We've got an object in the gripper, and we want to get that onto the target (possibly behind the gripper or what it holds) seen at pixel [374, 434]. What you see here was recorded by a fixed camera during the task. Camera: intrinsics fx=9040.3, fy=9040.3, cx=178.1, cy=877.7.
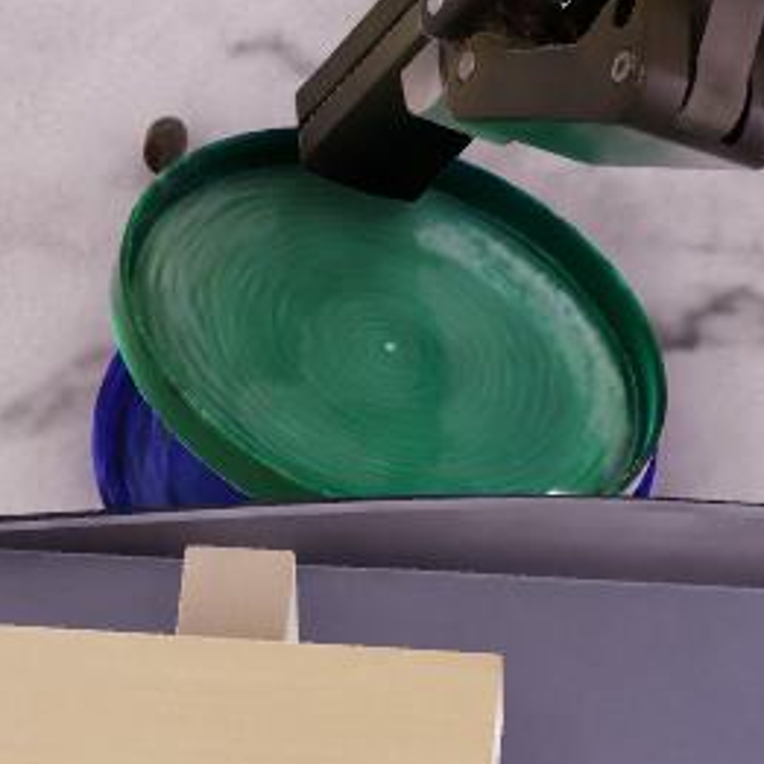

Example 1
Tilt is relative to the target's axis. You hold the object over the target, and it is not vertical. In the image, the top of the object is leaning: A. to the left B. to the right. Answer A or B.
B

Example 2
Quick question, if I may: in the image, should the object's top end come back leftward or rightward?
It should come back 18° leftward.

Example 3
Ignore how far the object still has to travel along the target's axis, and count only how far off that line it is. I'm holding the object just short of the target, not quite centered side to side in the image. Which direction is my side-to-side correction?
Leftward.

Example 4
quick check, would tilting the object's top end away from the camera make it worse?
yes
